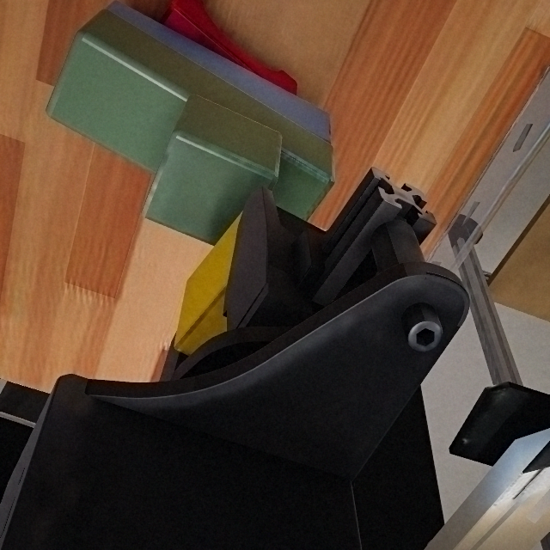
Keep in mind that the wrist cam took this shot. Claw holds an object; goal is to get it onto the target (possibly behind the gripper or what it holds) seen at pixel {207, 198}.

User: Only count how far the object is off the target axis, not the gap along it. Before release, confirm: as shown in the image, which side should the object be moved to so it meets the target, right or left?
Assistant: Left
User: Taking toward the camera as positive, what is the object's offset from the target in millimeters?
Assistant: -6 mm
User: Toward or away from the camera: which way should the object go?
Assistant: Toward the camera
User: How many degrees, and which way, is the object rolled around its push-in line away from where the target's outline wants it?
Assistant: 12° clockwise.
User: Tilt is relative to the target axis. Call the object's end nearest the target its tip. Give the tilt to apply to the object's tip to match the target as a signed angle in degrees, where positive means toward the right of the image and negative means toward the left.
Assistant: +3°
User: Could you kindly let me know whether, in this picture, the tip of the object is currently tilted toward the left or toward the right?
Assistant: The tip is tilted toward the left.
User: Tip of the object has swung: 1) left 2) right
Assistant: 1
